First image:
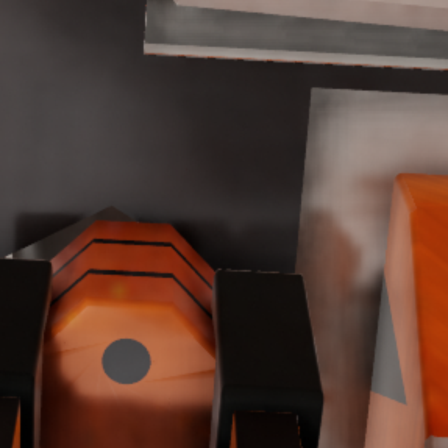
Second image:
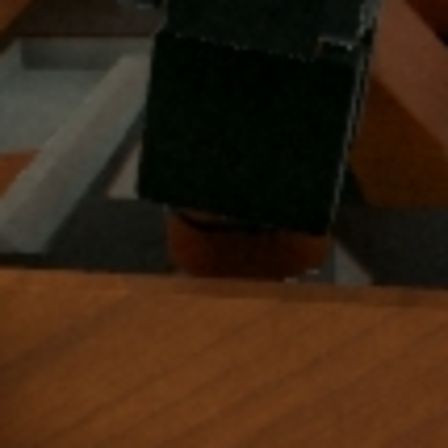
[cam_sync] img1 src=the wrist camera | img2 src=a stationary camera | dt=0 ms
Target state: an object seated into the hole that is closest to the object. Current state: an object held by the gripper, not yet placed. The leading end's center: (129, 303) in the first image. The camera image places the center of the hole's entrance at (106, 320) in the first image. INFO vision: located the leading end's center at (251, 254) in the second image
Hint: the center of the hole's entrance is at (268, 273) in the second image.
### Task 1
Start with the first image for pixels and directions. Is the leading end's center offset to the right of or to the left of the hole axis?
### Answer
right

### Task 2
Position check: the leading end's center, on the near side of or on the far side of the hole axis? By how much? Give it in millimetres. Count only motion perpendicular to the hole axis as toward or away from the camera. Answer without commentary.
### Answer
near side, 2.1 mm

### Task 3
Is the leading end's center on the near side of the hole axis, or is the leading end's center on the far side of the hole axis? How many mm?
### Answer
near side, 2.1 mm

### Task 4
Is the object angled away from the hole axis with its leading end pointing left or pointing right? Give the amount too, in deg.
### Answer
left, 1°
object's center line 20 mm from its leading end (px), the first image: (124, 395)
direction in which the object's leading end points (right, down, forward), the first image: [0.05, -0.26, 0.96]
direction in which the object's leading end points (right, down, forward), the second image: [0.12, 0.94, 0.33]
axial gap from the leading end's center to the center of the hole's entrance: 1.0 mm
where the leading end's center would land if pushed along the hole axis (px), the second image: (251, 263)
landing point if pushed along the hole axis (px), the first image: (129, 299)

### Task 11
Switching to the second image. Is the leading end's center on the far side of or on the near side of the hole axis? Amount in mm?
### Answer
far side, 2.3 mm

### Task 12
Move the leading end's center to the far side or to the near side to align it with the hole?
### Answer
near side
